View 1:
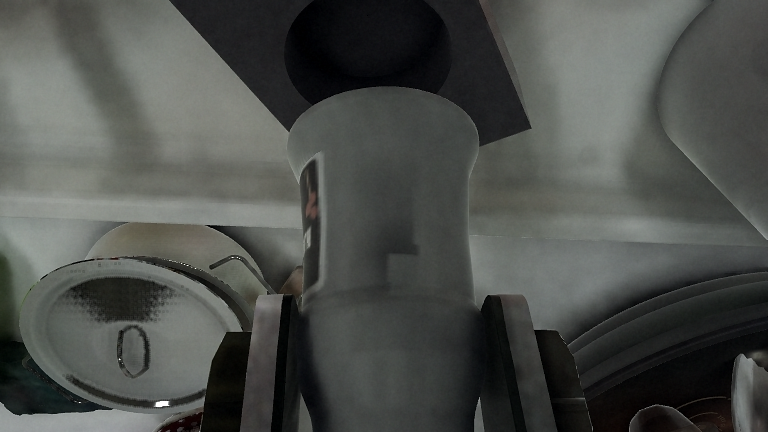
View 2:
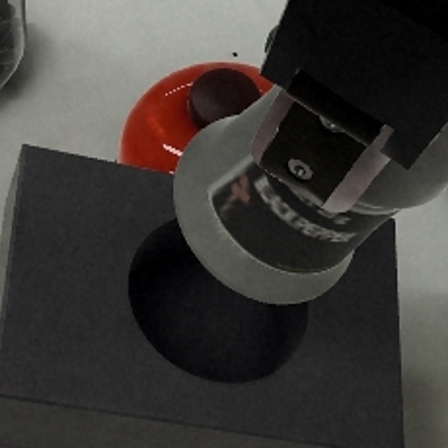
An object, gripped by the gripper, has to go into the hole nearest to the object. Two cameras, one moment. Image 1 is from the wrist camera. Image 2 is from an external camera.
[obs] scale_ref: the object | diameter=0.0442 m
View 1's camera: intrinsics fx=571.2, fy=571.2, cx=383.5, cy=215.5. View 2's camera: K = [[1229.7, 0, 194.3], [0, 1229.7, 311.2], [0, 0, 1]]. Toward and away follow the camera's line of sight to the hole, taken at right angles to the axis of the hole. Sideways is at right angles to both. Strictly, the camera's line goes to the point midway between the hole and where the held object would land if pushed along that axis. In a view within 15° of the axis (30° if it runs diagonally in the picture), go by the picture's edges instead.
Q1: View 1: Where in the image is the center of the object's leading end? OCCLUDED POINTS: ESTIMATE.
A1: (382, 146)

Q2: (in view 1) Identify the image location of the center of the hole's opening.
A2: (368, 61)

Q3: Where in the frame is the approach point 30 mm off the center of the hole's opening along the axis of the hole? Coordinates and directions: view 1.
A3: (371, 140)

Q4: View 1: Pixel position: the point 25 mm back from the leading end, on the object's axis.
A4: (386, 244)

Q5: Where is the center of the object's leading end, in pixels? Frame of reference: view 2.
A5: (263, 211)

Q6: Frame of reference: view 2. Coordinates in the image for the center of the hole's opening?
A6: (219, 295)

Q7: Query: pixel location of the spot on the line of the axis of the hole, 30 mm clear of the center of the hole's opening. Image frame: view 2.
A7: (260, 235)

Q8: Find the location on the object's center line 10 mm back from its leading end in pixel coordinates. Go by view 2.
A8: (285, 191)

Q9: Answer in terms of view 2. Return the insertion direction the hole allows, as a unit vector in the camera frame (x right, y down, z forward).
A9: [-0.28, 0.44, 0.85]

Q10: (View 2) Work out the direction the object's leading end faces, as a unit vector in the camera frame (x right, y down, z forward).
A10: [-0.42, 0.34, 0.84]

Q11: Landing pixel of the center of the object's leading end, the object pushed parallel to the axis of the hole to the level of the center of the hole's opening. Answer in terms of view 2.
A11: (216, 282)

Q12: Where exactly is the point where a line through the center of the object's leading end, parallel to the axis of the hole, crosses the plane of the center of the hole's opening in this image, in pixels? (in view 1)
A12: (378, 53)

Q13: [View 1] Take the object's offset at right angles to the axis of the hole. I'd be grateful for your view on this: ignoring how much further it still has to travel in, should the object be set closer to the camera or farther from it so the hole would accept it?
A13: farther

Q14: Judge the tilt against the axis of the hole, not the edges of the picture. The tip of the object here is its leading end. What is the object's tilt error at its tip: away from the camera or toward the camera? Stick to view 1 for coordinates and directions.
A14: The tip is off by 10° toward the camera.

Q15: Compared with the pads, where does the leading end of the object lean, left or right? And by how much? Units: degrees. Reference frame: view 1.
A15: 0°

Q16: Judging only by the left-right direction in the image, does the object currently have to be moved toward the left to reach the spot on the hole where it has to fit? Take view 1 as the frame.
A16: Yes

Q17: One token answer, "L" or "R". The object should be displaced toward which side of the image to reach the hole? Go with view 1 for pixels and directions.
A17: L
